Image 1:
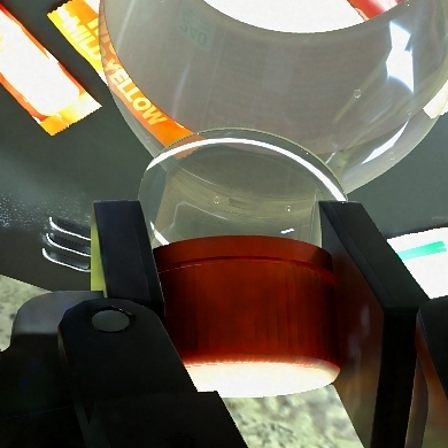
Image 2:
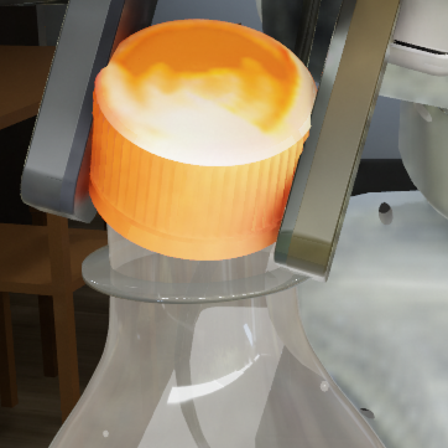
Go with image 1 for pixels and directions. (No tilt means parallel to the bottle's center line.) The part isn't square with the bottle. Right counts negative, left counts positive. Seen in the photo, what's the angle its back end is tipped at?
-12°

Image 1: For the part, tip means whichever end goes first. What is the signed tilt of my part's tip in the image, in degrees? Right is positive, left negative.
-12°

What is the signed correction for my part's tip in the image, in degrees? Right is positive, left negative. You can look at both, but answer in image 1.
12°

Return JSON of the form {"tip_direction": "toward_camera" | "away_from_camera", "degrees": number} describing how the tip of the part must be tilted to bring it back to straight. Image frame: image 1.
{"tip_direction": "away_from_camera", "degrees": 28}

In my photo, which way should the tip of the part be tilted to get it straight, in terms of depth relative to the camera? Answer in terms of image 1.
Away from the camera

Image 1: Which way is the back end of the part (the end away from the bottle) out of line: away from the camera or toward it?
Away from the camera
